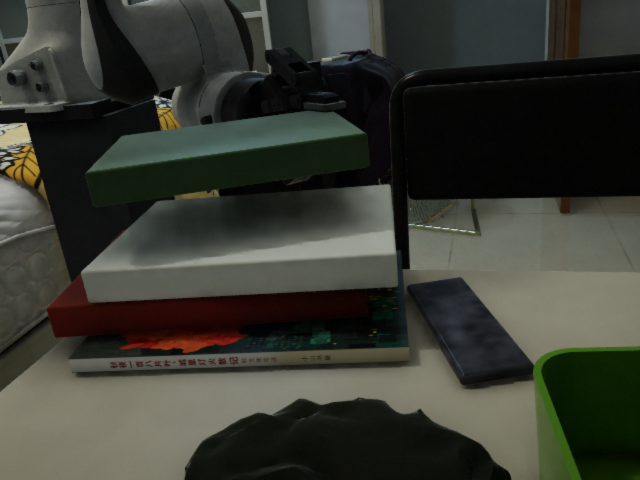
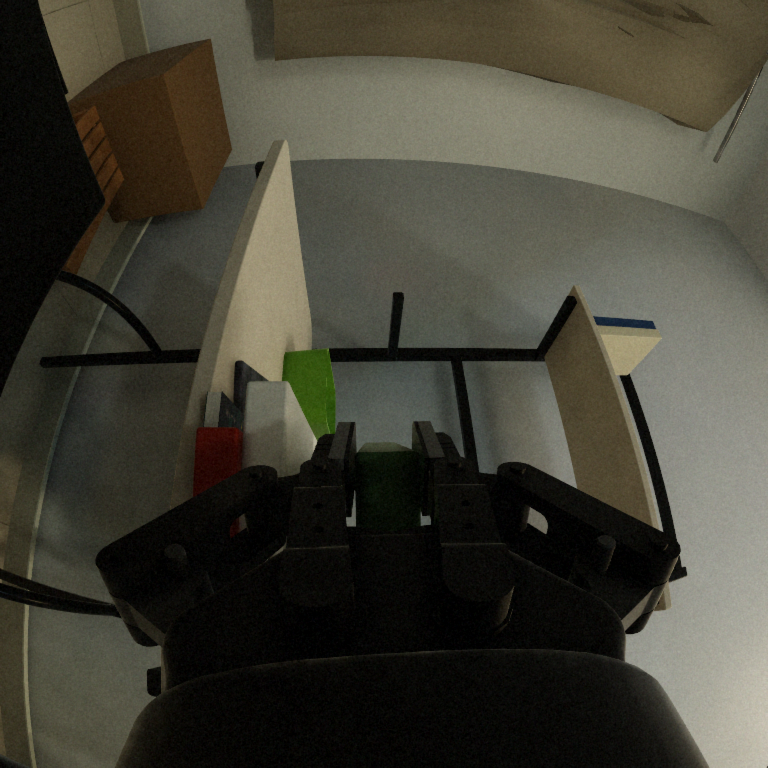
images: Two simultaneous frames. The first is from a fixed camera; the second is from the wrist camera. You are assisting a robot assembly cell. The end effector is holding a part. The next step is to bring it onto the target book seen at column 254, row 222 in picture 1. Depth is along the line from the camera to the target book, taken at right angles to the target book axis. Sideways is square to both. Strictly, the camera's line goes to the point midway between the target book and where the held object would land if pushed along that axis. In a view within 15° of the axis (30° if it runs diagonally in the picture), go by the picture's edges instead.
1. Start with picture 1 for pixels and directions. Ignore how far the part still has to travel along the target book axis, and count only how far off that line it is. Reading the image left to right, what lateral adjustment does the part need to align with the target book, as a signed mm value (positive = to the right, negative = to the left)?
+9.1 mm
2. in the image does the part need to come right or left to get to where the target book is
right
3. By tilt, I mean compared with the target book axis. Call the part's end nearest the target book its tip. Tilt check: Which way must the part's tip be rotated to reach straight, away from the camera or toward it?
The tip must be rotated 2° away from the camera.
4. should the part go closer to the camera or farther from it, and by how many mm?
closer to the camera, 36.0 mm
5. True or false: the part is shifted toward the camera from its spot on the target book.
False
